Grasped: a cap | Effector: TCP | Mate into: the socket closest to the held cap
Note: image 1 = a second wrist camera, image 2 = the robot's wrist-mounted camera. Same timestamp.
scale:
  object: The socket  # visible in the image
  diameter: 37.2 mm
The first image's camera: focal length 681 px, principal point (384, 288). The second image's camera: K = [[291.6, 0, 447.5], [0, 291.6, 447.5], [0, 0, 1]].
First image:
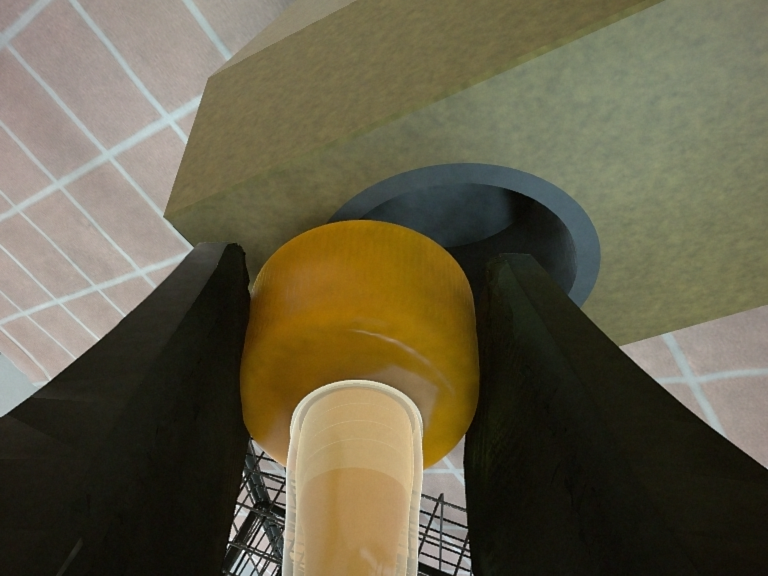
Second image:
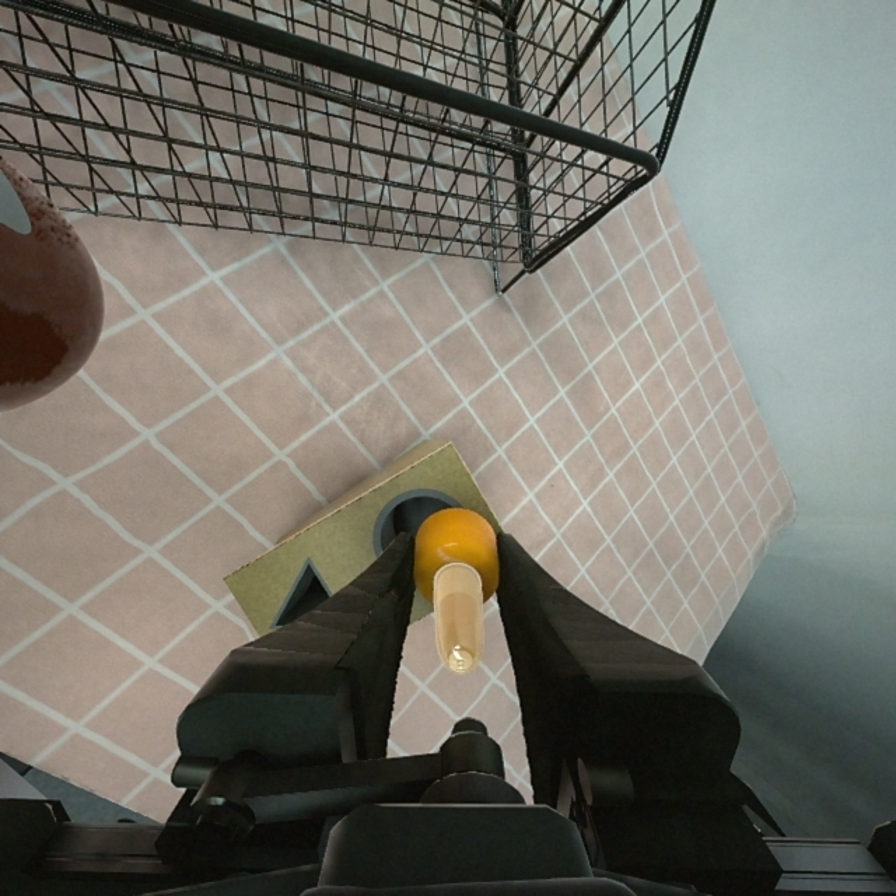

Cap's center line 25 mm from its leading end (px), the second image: (458, 588)
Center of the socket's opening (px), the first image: (453, 279)

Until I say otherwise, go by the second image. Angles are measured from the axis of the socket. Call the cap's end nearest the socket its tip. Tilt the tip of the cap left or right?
Right

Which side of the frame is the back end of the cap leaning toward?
Right

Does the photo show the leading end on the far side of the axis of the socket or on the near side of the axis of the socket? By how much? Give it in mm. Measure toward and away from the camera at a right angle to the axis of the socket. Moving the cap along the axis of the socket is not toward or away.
2.5 mm to the near side

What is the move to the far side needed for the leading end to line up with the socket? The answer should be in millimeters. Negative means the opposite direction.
2.5
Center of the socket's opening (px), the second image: (423, 539)
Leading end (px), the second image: (455, 543)
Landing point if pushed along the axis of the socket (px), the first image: (363, 279)
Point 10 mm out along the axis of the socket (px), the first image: (458, 330)
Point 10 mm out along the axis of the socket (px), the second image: (421, 548)
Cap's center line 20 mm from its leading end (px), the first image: (356, 411)

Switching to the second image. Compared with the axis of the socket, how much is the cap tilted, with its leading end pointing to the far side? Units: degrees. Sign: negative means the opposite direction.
-12
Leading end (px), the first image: (362, 312)
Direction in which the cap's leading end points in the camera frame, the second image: [-0.01, -0.27, 0.96]
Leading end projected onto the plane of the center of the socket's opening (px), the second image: (455, 537)
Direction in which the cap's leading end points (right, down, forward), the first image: [0.01, -0.58, 0.82]

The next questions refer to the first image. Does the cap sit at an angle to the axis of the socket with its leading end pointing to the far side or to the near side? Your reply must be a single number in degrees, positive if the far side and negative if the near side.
13

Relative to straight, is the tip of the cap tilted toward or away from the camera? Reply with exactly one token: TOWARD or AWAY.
AWAY

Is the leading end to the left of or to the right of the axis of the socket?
Left

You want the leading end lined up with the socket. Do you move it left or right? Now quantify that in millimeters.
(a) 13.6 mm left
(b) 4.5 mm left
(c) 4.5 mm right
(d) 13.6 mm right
d
